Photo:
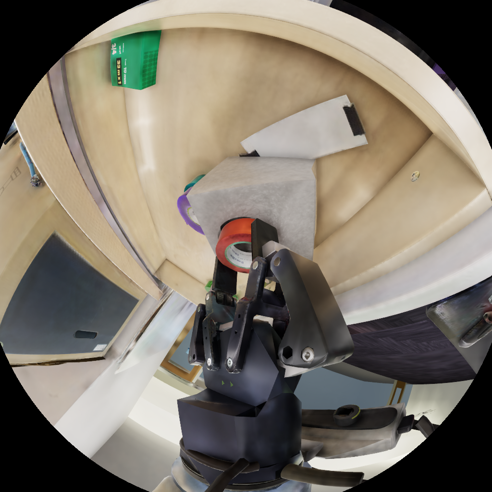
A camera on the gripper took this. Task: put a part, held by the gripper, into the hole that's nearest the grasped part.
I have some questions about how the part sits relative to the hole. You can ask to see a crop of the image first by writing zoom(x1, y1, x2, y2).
zoom(190, 180, 320, 310)
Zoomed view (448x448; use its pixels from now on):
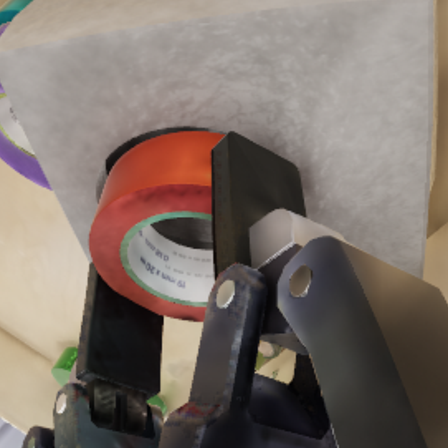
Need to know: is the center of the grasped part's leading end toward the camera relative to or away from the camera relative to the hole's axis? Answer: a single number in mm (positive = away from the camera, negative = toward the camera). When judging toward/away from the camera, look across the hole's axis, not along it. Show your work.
Leading end at [202, 208], hole at [193, 206]
Gap along the axis ≈ 0.9 mm
Pushed straight in, it lands at [202, 206]
Its miss has a component of 1.8 px toward the camera
Scale that way ≈ 2.64 px/mm
Offset = 1.8 / 2.64 = 0.7 mm
So: -0.7
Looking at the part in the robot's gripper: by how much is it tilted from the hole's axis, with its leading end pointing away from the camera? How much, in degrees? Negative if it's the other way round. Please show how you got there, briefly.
If it were straight, the part would be seen about 46° from end-on
It's seen about 46° from end-on
Its tail end leans 46 - 46 = 0°
So: 0
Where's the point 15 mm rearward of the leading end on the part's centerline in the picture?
[195, 251]
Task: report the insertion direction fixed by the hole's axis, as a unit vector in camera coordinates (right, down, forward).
[0.13, -0.73, 0.67]
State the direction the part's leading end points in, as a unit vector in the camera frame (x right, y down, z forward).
[0.12, -0.73, 0.67]
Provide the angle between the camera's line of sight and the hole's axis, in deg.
46°
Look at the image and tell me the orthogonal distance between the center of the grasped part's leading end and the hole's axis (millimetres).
2.4 mm
